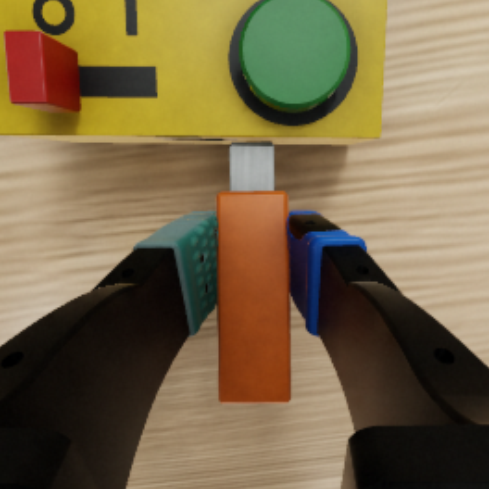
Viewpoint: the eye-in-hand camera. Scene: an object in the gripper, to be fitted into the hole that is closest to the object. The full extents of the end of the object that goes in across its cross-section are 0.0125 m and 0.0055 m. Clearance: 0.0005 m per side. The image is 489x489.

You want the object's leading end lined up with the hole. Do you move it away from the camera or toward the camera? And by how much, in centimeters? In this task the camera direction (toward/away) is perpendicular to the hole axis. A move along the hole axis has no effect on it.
Can't tell exactly from this view: somewhere between 0.50 cm away and 3.30 cm away. A closer look or another angle would help.
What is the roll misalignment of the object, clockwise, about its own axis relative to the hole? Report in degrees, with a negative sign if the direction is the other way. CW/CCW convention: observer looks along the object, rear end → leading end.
-1
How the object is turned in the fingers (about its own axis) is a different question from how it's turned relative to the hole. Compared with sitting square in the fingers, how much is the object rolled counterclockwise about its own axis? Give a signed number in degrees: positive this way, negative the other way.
0
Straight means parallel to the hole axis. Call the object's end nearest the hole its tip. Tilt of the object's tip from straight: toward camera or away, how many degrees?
Away, 10°
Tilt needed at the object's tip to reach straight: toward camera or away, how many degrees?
Toward, 10°
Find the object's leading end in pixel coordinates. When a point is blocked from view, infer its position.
(252, 142)
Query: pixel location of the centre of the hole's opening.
(198, 139)
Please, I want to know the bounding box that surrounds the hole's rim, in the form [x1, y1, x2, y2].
[171, 138, 223, 140]
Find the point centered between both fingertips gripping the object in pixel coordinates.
(256, 227)
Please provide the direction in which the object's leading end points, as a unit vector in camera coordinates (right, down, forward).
[-0.01, -1.00, 0.02]
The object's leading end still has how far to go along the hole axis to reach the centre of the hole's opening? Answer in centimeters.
0.14 cm
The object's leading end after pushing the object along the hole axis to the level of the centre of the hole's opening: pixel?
(252, 137)
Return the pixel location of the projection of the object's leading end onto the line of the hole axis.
(198, 143)
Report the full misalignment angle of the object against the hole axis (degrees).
10 deg
